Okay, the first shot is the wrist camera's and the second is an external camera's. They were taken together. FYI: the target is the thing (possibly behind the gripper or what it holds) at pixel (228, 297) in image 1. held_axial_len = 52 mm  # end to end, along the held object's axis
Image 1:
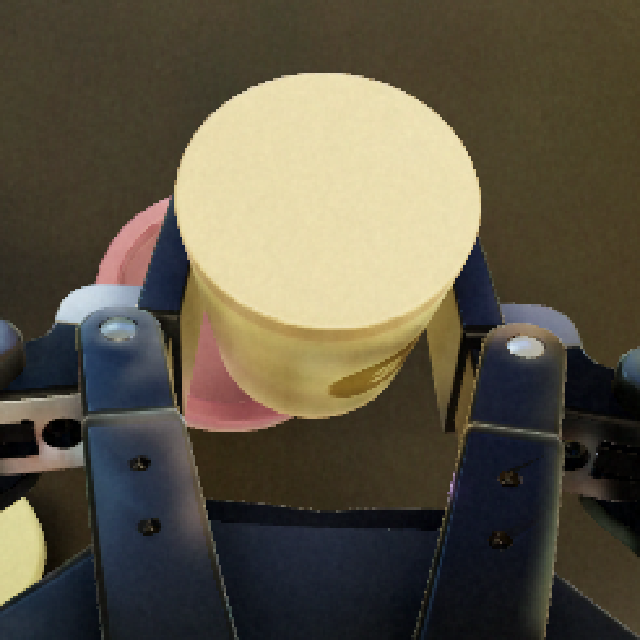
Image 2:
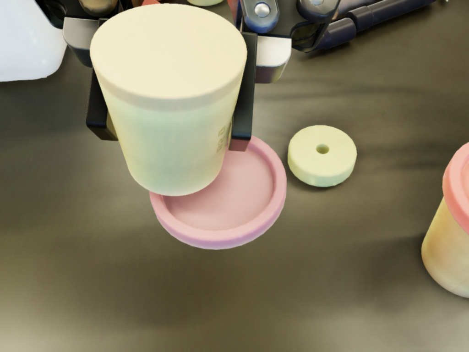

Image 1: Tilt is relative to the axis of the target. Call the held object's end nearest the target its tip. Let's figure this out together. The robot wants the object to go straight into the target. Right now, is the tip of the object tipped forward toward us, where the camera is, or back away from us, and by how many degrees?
Back away from us, 2.3 degrees.
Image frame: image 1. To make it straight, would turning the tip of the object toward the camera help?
Yes
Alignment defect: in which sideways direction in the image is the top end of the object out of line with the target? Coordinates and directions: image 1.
Left
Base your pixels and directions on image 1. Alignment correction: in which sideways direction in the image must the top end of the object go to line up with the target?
Right
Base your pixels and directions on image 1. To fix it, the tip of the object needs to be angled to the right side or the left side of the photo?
It needs to be angled to the left side.
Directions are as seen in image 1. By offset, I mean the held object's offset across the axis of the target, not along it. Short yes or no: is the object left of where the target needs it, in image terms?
No
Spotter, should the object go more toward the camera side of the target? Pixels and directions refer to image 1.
No
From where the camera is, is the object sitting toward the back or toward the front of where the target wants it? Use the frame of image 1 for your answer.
front
